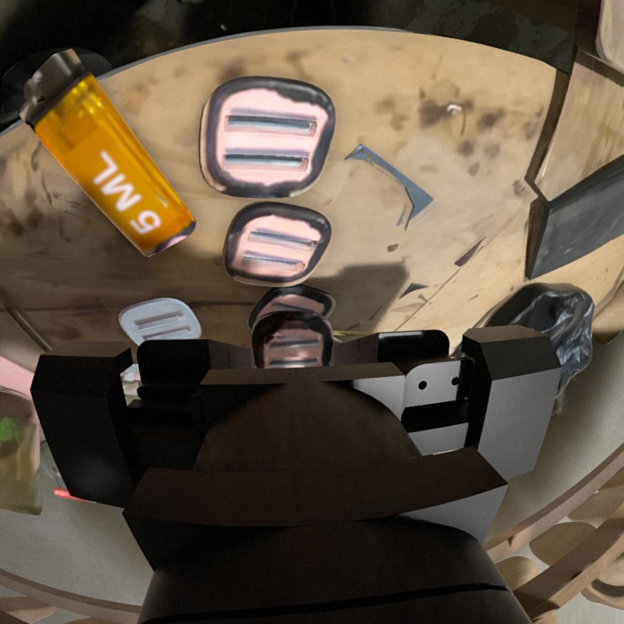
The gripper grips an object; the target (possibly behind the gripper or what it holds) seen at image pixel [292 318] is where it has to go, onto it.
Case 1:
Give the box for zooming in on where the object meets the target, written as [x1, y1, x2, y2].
[220, 230, 390, 400]
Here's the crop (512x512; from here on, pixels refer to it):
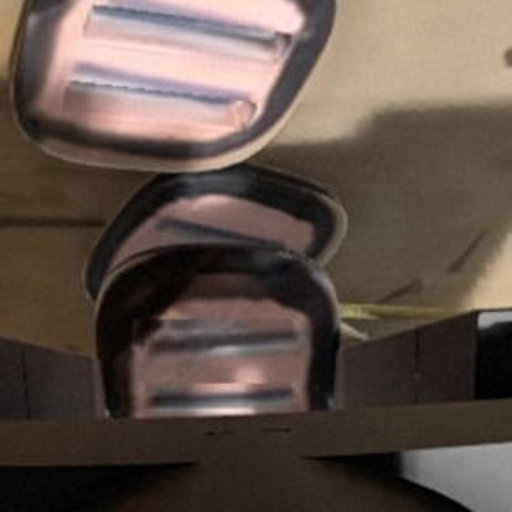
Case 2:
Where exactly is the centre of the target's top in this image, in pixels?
(217, 267)
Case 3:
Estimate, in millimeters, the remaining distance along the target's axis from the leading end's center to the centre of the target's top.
11 mm
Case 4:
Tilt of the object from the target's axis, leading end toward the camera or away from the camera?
away
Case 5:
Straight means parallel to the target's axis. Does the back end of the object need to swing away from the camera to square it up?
Yes
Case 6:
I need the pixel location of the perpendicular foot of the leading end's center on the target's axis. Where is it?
(229, 318)
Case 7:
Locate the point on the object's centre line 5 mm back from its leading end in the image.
(218, 359)
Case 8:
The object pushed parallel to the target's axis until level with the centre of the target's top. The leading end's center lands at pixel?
(206, 295)
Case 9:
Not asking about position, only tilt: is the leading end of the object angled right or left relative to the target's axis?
right
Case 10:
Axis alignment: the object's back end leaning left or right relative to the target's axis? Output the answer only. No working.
left
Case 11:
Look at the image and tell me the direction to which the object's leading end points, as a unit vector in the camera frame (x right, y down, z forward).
[-0.06, -0.47, 0.88]
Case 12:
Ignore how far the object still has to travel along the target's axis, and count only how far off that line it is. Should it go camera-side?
Yes.
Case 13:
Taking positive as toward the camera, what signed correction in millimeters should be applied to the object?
+8 mm
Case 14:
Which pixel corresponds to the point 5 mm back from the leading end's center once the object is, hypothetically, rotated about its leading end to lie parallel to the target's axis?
(223, 367)
